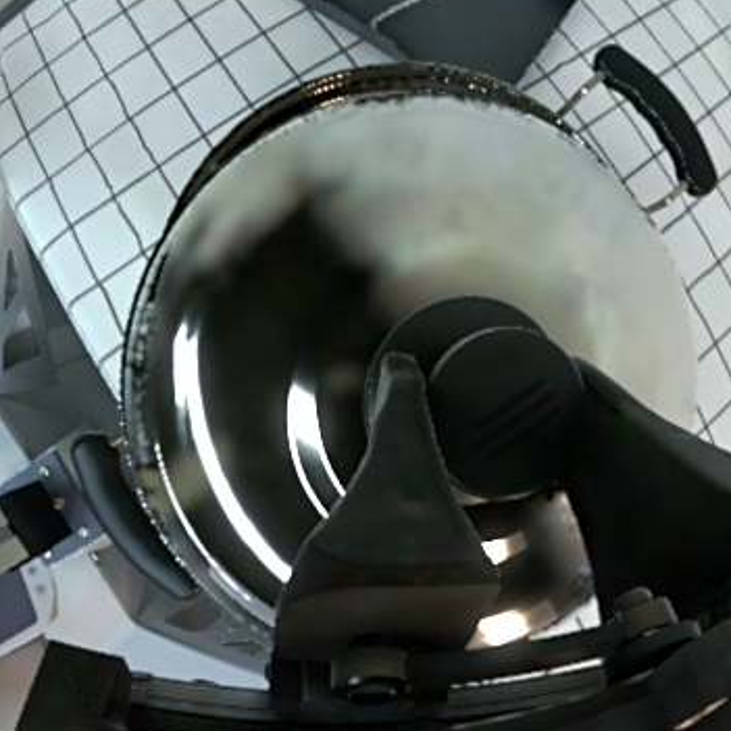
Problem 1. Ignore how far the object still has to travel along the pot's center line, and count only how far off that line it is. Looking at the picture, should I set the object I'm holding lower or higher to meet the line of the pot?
higher
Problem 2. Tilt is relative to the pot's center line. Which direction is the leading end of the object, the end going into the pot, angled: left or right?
left
